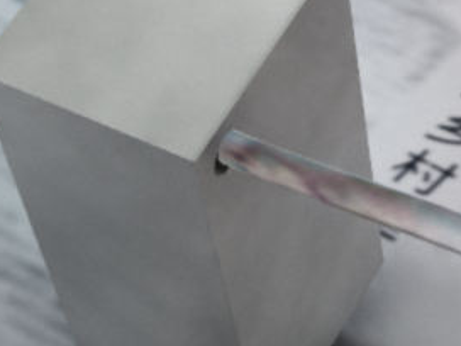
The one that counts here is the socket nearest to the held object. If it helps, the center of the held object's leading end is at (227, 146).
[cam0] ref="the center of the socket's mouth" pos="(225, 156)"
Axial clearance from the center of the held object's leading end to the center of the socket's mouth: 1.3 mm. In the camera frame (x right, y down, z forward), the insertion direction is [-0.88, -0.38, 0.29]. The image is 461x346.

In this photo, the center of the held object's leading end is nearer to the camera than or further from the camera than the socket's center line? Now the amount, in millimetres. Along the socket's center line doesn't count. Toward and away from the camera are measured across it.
Nearer, 3.9 mm
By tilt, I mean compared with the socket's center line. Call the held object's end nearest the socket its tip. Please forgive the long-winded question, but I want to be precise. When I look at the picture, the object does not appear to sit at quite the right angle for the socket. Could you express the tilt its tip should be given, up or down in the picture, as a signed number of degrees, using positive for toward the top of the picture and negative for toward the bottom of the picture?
+2°
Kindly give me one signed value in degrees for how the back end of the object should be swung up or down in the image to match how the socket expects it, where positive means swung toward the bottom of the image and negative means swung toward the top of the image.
+2°
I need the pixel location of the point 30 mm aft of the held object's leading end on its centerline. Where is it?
(423, 218)
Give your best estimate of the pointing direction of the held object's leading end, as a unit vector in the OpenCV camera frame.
[-0.87, -0.34, 0.34]
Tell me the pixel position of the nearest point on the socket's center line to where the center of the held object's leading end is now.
(233, 159)
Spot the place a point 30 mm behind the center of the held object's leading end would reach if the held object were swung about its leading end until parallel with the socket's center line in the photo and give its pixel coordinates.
(424, 227)
